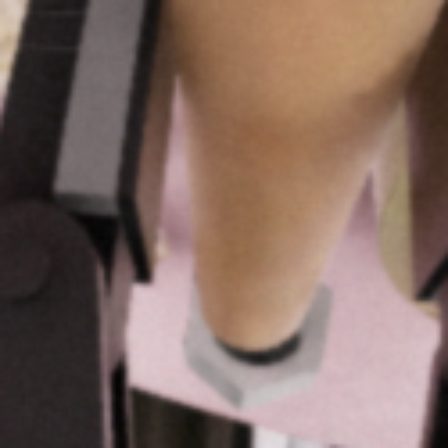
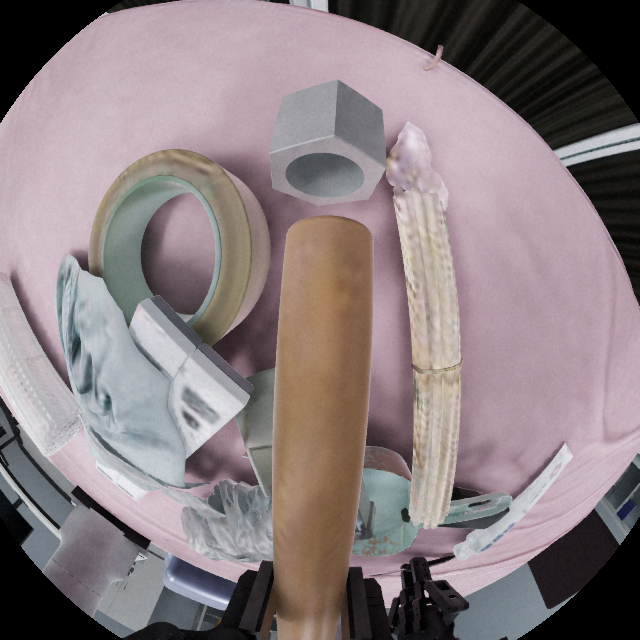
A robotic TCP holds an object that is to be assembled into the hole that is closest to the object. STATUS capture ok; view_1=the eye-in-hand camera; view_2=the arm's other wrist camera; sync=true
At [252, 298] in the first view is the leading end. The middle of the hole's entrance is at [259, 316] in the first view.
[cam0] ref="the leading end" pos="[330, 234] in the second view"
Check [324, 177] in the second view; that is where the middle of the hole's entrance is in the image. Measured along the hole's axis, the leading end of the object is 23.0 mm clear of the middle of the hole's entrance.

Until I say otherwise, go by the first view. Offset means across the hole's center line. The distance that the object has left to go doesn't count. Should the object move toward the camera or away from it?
away

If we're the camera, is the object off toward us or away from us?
toward us

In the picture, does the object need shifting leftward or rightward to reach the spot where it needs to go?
It needs shifting rightward.

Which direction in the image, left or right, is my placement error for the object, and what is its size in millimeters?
Left, 2.8 mm

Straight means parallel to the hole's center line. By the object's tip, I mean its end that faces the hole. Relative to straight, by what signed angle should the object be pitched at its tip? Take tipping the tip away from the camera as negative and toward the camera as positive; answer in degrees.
+3°

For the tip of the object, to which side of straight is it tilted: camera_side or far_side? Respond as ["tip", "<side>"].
["tip", "far_side"]

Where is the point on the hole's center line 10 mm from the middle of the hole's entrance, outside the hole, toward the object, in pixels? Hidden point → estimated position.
[262, 306]

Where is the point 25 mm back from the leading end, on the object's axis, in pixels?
[257, 272]

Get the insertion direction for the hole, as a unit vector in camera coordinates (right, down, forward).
[-0.06, 0.44, 0.90]

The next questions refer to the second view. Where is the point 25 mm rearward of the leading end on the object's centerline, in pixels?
[326, 314]

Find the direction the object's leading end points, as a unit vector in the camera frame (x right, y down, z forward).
[0.05, -0.99, 0.13]

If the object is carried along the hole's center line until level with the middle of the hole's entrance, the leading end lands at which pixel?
[333, 175]

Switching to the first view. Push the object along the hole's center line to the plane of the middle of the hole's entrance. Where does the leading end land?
[247, 321]

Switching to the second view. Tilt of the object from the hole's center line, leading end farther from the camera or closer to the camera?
Farther
